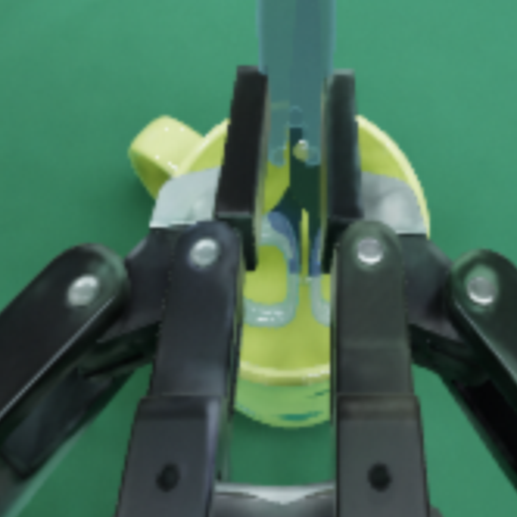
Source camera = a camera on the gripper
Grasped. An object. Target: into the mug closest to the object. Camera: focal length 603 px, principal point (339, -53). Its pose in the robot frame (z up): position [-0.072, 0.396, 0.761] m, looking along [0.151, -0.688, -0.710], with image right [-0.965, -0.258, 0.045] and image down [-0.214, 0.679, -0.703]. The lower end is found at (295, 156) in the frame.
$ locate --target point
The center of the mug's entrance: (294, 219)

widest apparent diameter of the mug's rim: 267 px
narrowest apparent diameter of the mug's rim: 252 px
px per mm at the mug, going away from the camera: 3.3
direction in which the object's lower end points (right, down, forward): [-0.06, 0.65, 0.76]

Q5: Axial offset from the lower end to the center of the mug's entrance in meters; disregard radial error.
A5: Can't tell exactly at this size: probably 0.0220 to 0.0440 m. A closer look would settle it.
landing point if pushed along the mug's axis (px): (296, 193)
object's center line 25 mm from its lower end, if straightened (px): (295, 113)

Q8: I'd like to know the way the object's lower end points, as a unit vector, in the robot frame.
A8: [0.03, -0.07, -1.00]

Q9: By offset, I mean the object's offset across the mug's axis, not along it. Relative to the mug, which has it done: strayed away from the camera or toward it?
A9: away

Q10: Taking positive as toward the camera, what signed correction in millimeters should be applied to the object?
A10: +8.1 mm

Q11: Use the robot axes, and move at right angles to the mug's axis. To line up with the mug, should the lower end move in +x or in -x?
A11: -x

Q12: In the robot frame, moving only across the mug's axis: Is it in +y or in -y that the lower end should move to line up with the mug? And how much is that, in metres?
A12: 0.0079 m +y

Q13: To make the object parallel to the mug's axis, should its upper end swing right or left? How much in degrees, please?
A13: 0°

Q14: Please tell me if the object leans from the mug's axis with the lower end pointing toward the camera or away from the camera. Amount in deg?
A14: 4° away

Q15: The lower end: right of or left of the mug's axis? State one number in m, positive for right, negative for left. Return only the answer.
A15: 0.0007
